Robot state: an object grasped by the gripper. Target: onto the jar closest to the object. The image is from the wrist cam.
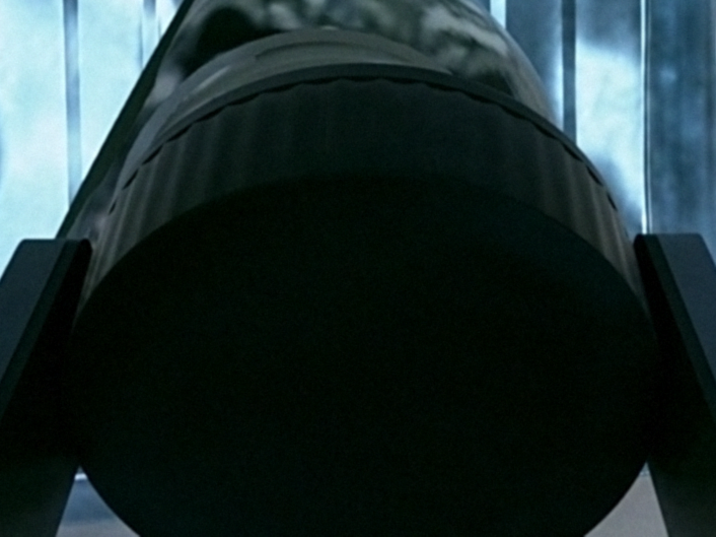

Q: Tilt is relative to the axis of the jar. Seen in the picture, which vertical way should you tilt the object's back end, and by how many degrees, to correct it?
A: Up, 27°
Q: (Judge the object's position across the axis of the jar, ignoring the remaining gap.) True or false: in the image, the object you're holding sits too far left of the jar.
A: False
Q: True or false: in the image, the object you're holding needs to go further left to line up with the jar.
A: True
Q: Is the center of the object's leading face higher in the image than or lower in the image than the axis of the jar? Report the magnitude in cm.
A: 0.02 cm higher
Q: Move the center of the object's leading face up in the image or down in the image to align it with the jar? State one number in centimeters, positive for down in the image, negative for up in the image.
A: 0.02
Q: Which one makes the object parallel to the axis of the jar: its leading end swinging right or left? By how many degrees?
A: 6° left
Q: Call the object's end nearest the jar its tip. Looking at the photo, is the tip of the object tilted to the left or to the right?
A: To the right.
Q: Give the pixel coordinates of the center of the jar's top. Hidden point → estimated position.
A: (332,259)
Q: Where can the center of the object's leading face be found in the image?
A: (366,291)
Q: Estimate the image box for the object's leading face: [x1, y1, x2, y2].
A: [97, 62, 630, 473]
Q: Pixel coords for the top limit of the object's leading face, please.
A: (363,61)
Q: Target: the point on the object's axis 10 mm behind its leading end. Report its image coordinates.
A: (364,352)
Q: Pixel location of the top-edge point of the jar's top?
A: (331,55)
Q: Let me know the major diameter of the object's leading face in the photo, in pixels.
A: 532
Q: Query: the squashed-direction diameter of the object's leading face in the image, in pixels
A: 411
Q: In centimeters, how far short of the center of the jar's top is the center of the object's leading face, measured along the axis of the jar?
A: Can't tell exactly when looking along the axis: about 0.80 to 2.50 cm. A look from the side would settle it.
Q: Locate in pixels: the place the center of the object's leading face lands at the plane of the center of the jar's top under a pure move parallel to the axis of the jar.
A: (351,257)
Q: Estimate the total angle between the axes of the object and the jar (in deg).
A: 28
